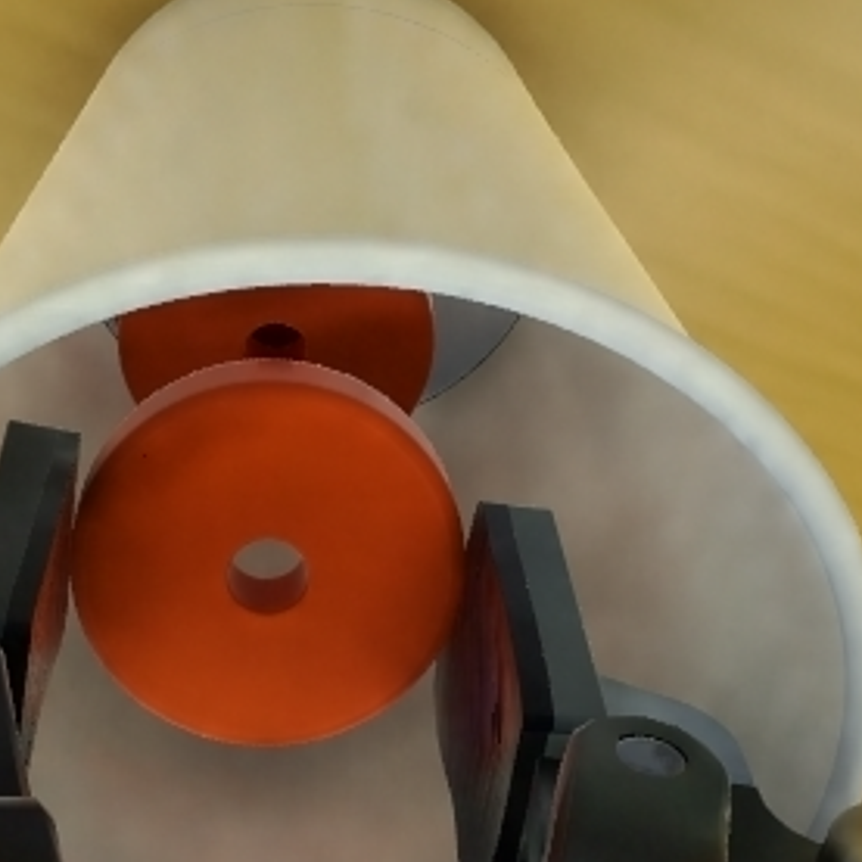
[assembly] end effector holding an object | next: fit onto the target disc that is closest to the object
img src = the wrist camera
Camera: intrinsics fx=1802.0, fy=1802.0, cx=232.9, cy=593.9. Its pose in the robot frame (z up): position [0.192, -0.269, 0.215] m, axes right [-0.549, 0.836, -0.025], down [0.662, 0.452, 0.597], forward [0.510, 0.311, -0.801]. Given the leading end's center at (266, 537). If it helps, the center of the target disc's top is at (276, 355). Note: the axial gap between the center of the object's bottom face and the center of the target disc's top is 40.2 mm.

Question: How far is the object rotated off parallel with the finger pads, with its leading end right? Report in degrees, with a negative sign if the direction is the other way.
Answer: 0
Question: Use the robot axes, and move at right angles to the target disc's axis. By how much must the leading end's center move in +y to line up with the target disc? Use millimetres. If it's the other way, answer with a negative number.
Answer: 1.8
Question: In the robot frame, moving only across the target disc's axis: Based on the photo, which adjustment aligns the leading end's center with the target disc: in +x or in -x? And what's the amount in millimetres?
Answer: 1.2 mm +x
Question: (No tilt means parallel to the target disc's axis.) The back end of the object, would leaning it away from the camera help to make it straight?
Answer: Yes
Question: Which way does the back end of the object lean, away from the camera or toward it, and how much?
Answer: Toward the camera, 12 degrees.
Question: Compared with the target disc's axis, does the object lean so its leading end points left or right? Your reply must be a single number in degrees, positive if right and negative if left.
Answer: -1
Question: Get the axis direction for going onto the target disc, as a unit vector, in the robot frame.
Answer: [0.00, 0.00, -1.00]
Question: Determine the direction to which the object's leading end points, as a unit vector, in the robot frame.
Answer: [0.19, 0.10, -0.98]
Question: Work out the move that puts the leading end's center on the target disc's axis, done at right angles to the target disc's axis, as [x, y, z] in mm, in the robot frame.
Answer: [1.2, 1.8, 0.0]
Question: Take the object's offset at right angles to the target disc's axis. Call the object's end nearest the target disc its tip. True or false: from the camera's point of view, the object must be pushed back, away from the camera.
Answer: True
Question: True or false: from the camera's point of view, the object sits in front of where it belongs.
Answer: True
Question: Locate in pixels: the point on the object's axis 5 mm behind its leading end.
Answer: (267, 557)
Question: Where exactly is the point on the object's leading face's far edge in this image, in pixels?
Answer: (264, 704)
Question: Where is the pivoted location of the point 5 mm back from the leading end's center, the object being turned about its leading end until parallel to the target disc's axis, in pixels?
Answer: (265, 566)
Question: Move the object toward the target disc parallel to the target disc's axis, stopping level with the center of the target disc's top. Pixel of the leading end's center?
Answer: (269, 339)
